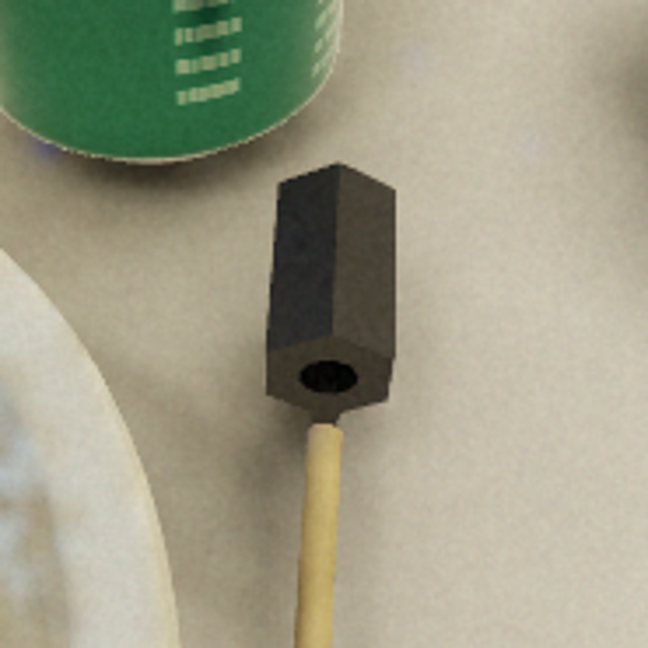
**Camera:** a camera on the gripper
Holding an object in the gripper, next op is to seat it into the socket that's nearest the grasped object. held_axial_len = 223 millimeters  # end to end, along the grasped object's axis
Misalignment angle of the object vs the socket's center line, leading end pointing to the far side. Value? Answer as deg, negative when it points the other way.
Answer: -0.1
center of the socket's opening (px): (328,377)

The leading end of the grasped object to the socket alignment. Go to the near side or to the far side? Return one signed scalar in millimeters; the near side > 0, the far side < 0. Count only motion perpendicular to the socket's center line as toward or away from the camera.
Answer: +3.5

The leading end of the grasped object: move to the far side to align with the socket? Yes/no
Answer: no
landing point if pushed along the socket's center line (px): (326,392)
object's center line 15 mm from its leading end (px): (318,530)

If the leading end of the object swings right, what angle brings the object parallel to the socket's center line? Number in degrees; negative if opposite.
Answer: -1.0
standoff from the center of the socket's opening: 6.2 mm
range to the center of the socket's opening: 16.0 cm
